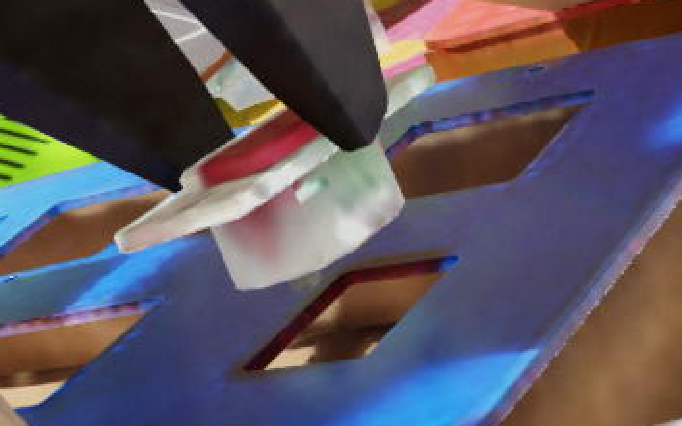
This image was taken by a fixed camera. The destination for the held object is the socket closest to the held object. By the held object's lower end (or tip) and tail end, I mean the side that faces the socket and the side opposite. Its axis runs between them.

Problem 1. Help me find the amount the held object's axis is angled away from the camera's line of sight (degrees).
80°
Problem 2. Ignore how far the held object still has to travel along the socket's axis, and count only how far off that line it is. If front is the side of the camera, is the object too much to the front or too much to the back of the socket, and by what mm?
Too much to the back, 6.1 mm.
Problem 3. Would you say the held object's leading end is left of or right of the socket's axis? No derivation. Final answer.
left
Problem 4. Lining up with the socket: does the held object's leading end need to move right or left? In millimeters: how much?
right, 0.8 mm
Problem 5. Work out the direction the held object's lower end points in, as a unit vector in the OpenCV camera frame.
[0.41, 0.89, 0.19]
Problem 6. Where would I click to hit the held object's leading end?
[331, 267]
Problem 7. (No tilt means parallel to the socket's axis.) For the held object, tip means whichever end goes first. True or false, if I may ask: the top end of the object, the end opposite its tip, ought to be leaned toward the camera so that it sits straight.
True
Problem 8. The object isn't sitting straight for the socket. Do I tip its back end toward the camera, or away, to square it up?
Toward
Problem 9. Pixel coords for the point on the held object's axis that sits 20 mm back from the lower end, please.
[274, 138]
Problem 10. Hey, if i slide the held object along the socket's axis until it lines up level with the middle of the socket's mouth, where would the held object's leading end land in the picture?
[344, 302]
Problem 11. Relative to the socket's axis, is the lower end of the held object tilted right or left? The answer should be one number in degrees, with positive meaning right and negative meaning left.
4
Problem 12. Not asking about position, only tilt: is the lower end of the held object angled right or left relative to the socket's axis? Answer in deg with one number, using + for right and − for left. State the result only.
4
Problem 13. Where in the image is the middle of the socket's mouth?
[354, 313]
